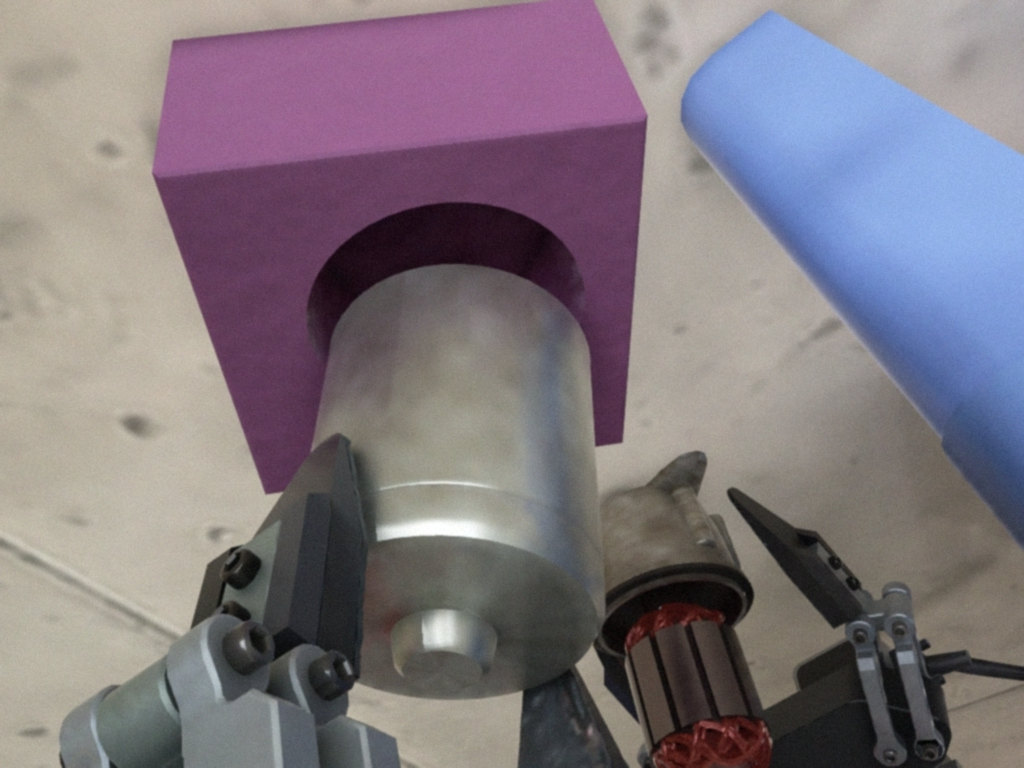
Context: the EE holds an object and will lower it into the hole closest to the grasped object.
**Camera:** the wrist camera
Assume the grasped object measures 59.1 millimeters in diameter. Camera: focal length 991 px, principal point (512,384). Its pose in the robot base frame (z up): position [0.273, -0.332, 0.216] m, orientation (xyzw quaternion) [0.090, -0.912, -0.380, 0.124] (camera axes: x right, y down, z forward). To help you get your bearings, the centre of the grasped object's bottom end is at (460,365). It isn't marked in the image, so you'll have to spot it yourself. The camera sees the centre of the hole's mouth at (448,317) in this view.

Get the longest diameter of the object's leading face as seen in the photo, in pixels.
261
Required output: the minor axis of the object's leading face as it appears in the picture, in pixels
187
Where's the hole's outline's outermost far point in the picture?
(464,409)
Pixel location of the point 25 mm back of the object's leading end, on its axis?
(455,448)
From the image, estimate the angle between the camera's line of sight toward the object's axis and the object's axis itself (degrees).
44.1
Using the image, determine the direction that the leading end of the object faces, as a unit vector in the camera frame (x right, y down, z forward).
[0.00, -0.71, 0.71]
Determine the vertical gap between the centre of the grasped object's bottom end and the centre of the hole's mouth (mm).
5.1
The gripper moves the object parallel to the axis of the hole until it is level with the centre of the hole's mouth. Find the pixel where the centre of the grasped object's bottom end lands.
(457,350)
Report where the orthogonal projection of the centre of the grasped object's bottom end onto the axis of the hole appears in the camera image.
(451,332)
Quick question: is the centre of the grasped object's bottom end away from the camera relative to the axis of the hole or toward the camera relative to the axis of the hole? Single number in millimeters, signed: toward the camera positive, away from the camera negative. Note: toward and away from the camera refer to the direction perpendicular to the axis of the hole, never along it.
-10.6
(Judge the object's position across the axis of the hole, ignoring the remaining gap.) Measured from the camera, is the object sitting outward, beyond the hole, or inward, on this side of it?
Outward
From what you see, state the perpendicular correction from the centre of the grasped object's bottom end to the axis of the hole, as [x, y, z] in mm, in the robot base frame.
[4.4, -9.7, 0.0]
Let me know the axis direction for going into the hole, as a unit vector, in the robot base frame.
[0.00, 0.00, -1.00]
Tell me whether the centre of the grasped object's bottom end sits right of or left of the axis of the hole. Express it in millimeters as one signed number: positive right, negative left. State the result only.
0.8
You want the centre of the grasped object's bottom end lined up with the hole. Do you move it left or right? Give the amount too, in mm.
0.8 mm left
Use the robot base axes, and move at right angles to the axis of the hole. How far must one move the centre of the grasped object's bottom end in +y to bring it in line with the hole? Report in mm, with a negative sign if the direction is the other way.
-9.7
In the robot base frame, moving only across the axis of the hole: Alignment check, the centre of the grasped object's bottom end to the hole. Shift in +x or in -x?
+x
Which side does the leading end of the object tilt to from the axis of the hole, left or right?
right
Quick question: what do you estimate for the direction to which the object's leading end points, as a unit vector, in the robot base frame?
[-0.16, -0.02, -0.99]
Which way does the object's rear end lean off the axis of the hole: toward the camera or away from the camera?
toward
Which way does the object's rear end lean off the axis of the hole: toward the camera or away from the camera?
toward
